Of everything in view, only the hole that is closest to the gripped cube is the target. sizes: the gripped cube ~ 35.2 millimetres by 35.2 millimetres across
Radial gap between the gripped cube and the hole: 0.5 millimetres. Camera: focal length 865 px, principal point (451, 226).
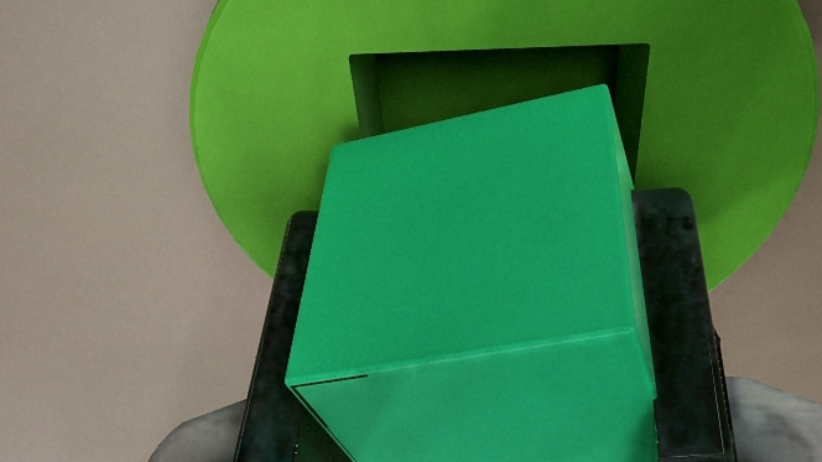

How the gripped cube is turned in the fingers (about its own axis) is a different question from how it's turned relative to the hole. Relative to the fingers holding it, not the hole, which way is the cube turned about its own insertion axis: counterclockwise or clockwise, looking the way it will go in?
Counterclockwise
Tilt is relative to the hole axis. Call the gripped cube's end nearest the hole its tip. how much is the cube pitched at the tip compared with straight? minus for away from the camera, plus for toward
+5°
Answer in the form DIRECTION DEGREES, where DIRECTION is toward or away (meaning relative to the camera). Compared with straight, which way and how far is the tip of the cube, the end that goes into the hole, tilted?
toward 5
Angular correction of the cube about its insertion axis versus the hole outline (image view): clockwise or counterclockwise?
clockwise
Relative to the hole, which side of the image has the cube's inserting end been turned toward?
Right
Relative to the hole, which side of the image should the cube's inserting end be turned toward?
Left
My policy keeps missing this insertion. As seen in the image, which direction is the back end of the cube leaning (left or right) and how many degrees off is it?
Left, 2 degrees
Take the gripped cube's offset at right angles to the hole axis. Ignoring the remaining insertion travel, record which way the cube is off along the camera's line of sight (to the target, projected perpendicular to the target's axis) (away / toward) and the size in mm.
Away, 5.0 mm
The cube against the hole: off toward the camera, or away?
away
